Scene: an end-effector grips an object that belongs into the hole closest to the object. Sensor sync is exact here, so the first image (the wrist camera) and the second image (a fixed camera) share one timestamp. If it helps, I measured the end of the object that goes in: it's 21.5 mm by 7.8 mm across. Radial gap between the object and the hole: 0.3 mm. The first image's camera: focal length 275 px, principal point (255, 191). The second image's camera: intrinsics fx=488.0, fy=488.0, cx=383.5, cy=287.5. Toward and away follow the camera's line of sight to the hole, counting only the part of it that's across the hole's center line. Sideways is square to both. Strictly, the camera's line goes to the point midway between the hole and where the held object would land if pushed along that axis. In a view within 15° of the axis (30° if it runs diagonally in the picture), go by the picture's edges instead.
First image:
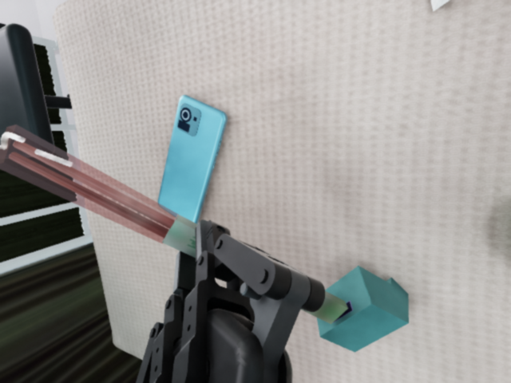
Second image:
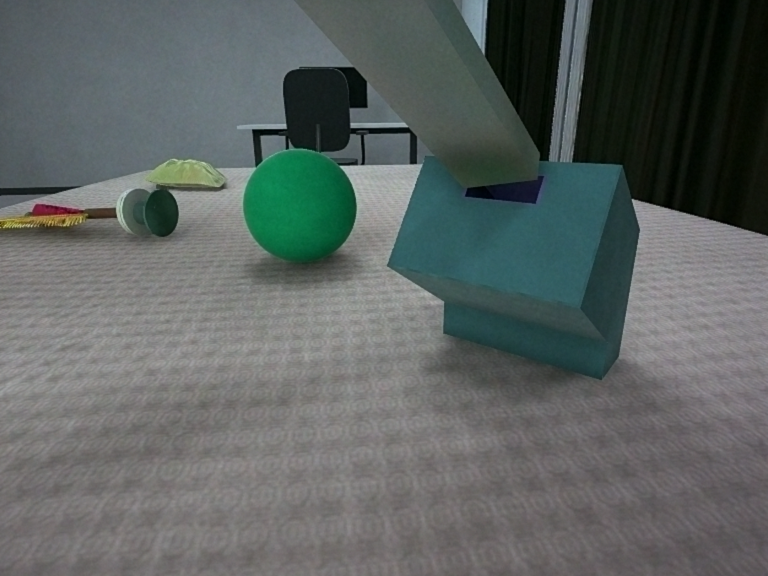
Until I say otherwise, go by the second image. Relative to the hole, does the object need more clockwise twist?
Yes.

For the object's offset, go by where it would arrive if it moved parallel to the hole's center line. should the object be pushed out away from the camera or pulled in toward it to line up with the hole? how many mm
pulled in toward the camera, 2 mm

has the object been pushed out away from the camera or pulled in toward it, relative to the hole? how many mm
pushed out away from the camera, 2 mm

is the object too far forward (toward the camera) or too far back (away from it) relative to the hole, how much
too far back, 2 mm

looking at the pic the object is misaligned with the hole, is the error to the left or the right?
to the right

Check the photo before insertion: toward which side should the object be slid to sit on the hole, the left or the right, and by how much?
The left, 2 mm
